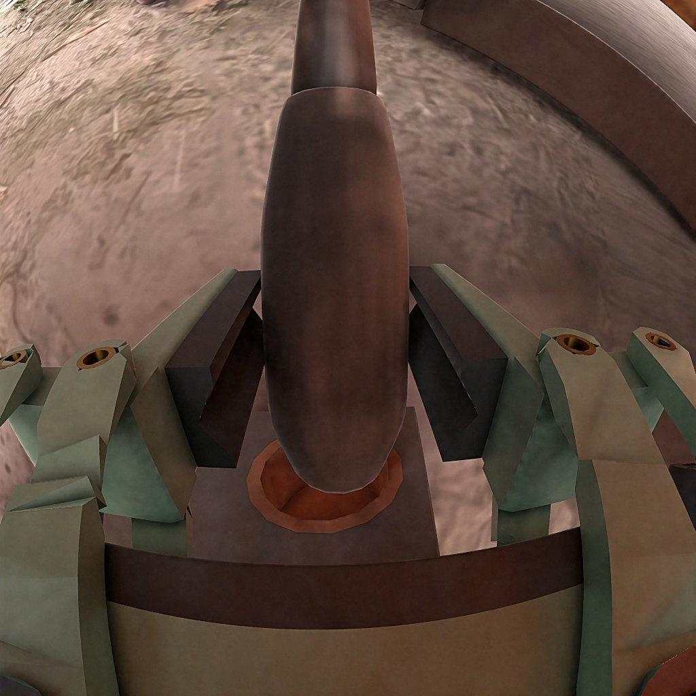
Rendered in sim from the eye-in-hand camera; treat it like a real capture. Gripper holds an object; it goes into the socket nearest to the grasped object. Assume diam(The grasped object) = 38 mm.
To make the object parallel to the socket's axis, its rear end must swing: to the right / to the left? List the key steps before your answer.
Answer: Leading end at (338, 464)
50 mm back along its center line: (335, 315)
If it were straight, that would be at (320, 315)
The difference has a component of 15.2 px to the right
At about 3.99 px/mm, that's 15.2 / 3.99 = 3.8 mm
Its rear end leans asin(3.8 / 50) = 4° that way, so its leading end points to the left
Answer: left
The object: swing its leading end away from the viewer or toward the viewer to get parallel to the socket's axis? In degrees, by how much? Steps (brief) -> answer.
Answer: If it were straight, the object would be seen about 47° from end-on
It's seen about 46° from end-on
Its rear end leans 47 - 46 = 1° toward the viewer, so its leading end points away from the viewer
Answer: toward, 1°
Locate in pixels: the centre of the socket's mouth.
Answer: (323, 470)
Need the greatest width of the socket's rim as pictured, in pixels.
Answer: 129 px
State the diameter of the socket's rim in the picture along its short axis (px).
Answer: 88 px
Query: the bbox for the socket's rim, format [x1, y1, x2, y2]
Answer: [259, 431, 387, 520]
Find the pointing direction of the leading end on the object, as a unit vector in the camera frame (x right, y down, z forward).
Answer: [0.00, 0.90, 0.43]
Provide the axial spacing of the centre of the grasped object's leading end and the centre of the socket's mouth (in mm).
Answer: 2.7 mm
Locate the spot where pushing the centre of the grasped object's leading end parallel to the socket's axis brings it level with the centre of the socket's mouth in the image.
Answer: (339, 470)
